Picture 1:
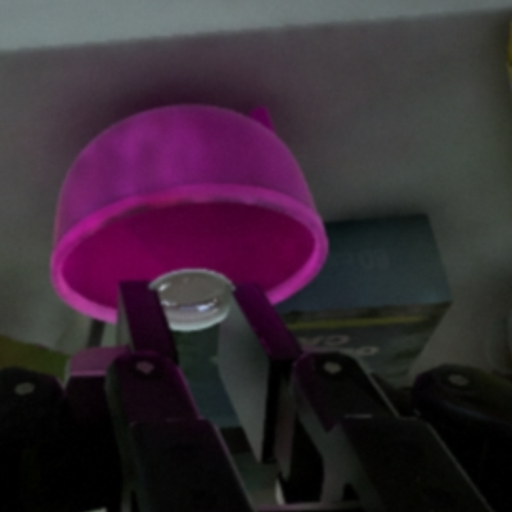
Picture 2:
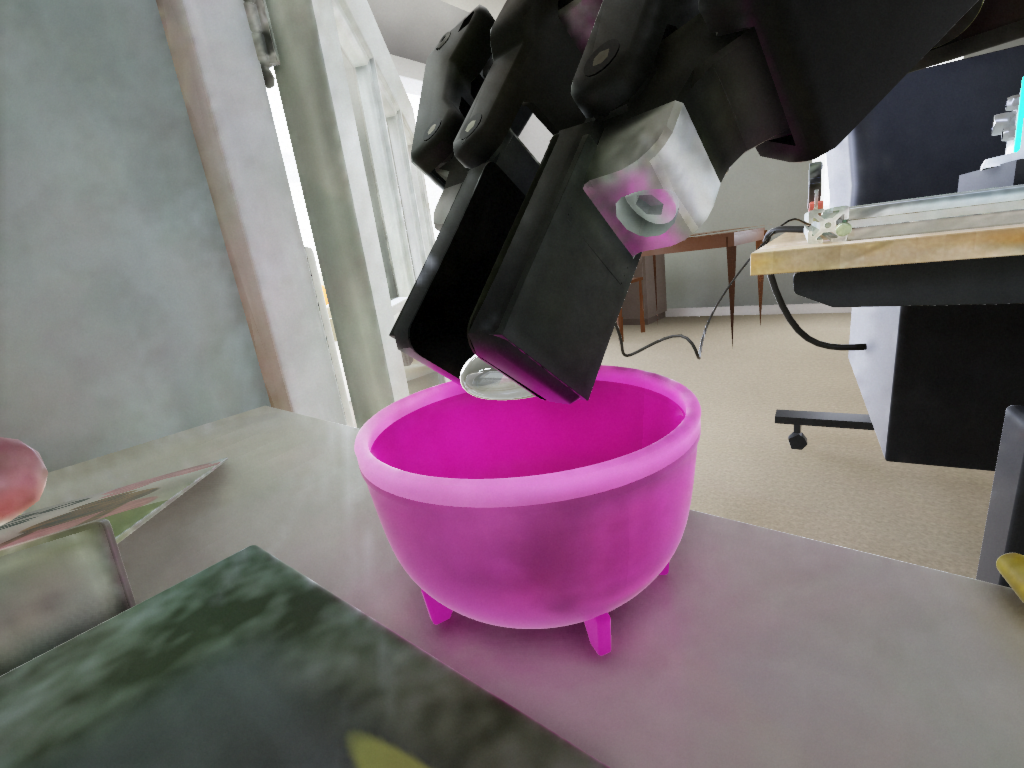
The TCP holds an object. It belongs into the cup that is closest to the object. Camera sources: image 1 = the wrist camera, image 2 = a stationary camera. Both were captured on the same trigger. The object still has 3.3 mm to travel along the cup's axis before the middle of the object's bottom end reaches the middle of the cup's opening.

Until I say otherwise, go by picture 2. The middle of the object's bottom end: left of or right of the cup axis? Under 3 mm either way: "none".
none
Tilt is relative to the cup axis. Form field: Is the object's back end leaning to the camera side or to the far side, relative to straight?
The back end leans 2° to the far side.
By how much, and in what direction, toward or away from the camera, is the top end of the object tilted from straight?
2° away from the camera
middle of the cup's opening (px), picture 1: (187, 271)
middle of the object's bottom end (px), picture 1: (187, 286)
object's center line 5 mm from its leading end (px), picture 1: (189, 307)
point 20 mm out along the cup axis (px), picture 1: (198, 359)
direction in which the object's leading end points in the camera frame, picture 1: [-0.03, -0.84, 0.54]
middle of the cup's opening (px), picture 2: (523, 406)
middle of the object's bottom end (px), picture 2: (517, 389)
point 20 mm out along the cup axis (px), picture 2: (508, 293)
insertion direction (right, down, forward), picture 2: [0.13, 0.96, 0.26]
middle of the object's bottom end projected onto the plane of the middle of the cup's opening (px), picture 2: (519, 407)
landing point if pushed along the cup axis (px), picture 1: (185, 273)
